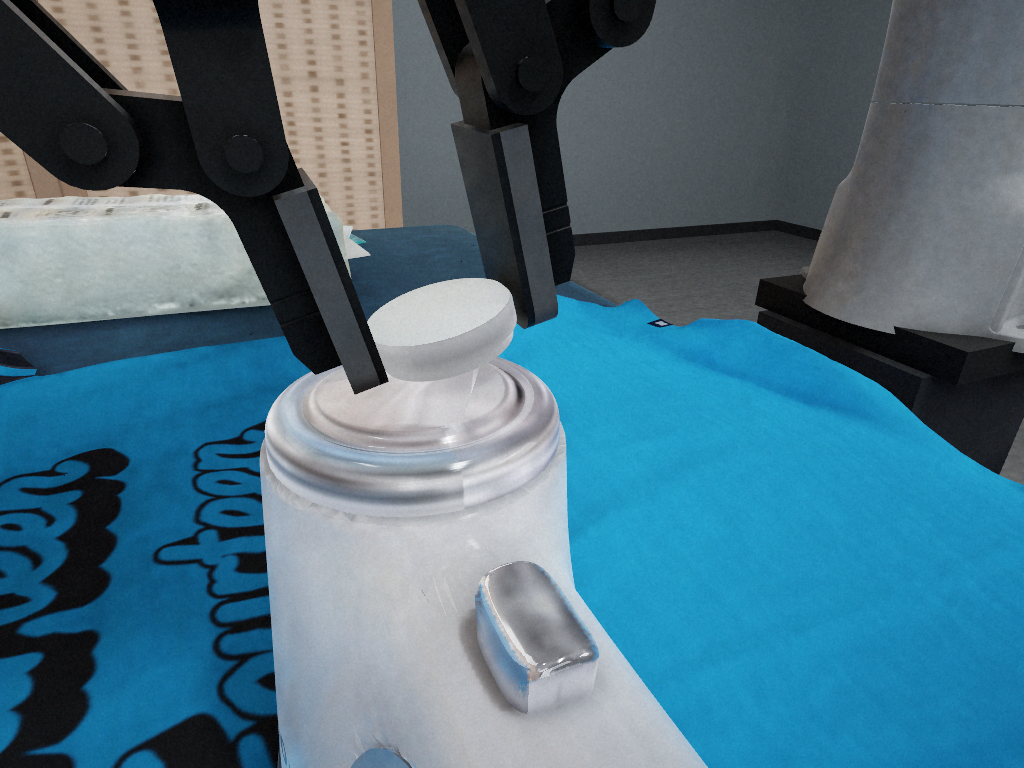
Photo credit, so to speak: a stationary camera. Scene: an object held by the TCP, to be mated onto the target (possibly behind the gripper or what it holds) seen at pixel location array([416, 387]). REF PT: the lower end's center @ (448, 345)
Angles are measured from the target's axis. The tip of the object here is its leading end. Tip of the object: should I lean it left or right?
Left.

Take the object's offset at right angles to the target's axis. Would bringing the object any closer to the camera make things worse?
No

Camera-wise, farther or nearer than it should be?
Farther

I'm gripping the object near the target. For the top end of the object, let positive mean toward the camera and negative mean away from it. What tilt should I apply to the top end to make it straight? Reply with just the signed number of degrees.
-4

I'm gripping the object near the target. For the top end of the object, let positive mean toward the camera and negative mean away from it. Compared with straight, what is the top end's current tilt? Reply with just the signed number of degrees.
4
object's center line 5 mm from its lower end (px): (441, 323)
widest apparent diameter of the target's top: 211 px
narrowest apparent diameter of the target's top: 90 px
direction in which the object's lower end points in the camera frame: [0.21, 0.84, 0.50]
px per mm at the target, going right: 5.3
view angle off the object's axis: 65°
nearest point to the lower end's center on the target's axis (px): (415, 365)
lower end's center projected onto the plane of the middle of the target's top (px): (448, 366)
